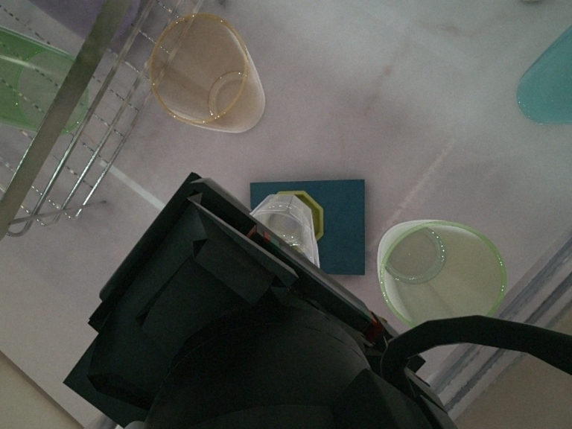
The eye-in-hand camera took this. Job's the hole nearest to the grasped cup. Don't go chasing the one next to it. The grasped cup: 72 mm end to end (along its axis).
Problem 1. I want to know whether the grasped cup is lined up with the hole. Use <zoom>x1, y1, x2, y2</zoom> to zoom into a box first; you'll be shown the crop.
<zoom>220, 150, 340, 270</zoom>
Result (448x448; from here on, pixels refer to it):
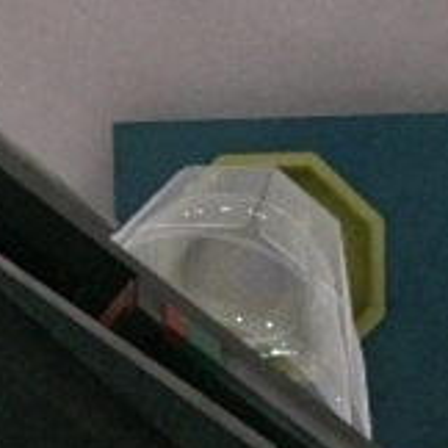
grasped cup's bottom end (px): (238, 261)
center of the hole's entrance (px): (269, 268)
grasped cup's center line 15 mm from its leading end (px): (226, 294)
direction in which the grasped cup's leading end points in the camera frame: [0.15, -0.43, 0.89]
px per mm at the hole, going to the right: 4.1
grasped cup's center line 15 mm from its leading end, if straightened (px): (224, 268)
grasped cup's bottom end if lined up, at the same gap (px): (249, 282)
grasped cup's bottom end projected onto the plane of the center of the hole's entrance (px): (259, 249)
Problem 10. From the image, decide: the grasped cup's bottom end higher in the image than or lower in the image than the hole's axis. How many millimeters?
4.5 mm higher
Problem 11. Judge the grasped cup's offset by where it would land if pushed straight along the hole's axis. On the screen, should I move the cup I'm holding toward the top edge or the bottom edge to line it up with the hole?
bottom
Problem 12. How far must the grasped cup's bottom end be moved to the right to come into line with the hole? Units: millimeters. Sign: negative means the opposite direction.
2.3
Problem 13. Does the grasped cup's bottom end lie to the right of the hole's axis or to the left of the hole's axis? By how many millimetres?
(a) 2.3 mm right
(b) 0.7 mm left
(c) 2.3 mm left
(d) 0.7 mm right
c
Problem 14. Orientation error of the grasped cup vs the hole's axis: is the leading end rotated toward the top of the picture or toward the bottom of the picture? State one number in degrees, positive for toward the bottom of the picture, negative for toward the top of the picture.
-21
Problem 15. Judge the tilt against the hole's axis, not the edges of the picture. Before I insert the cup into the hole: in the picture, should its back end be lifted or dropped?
Lifted
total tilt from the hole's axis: 21°
